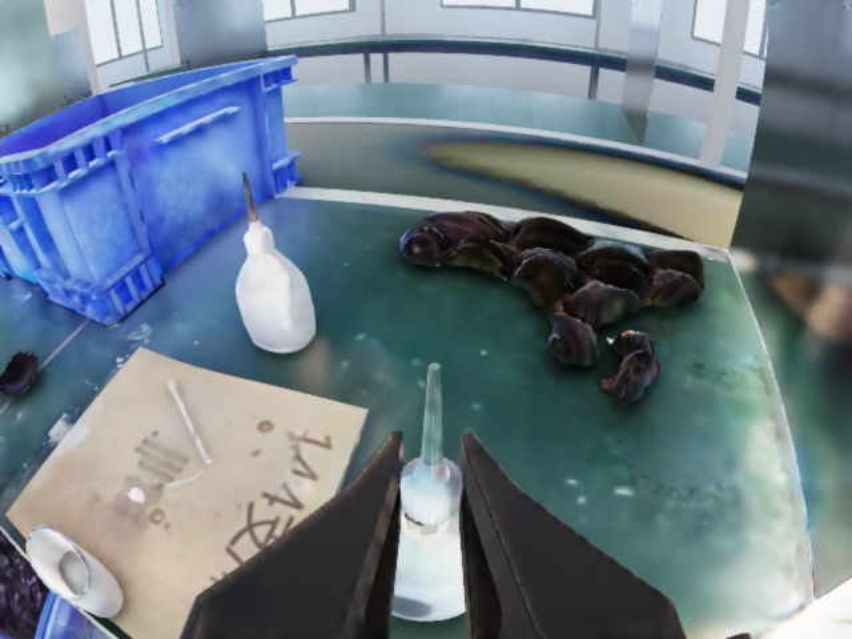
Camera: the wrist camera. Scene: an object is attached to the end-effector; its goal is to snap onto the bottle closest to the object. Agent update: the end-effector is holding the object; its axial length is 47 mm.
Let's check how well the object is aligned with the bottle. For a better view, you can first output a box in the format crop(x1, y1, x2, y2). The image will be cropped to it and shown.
crop(330, 390, 530, 590)
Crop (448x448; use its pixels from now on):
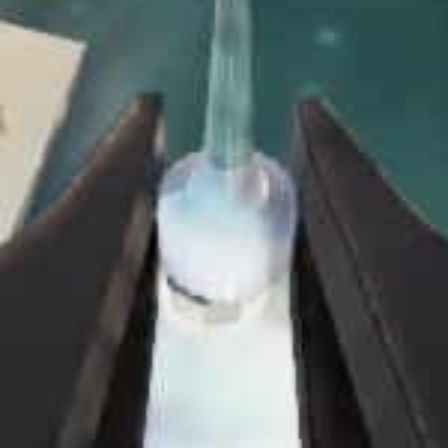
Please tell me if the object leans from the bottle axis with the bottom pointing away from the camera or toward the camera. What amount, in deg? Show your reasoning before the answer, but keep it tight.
Bottom at (225, 245)
30 mm back along its center line: (230, 77)
If it were straight, that would be at (224, 104)
The difference has a component of 27.1 px away from the camera
At about 8.35 px/mm, that's 27.1 / 8.35 = 3.2 mm
Its top leans asin(3.2 / 30) = 6° that way, so its bottom points toward the camera
So: toward, 6 degrees
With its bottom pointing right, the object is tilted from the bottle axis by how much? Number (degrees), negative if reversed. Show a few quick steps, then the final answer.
Bottom at (225, 245)
30 mm back along its center line: (230, 77)
If it were straight, that would be at (224, 104)
The difference has a component of 6.7 px right
At about 10.42 px/mm, that's 6.7 / 10.42 = 0.6 mm
Its top leans asin(0.6 / 30) = 1° that way, so its bottom points left
So: -1
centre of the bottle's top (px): (210, 259)
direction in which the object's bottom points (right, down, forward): [-0.01, 0.83, 0.55]
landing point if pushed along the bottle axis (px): (225, 257)
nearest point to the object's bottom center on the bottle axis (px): (210, 248)
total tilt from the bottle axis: 6 degrees
